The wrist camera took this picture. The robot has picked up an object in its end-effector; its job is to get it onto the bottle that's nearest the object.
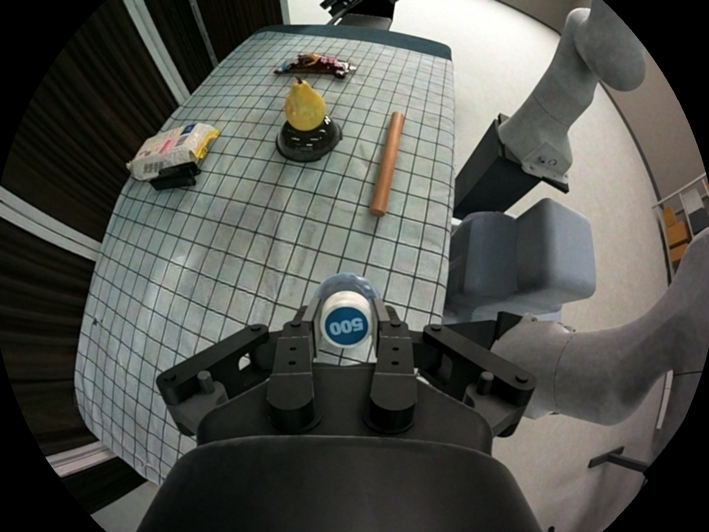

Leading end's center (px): (346,314)
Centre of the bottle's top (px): (346,301)
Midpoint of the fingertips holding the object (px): (346,316)
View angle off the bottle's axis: 6 degrees
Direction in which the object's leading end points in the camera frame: [-0.02, -0.22, 0.98]
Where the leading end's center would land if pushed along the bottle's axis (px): (346,315)
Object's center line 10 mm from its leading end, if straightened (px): (346,313)
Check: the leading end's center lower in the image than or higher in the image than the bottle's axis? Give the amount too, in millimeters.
9 mm lower
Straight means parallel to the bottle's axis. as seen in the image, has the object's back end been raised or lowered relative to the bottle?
it's been lowered.
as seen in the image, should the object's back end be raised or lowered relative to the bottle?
it should be raised.
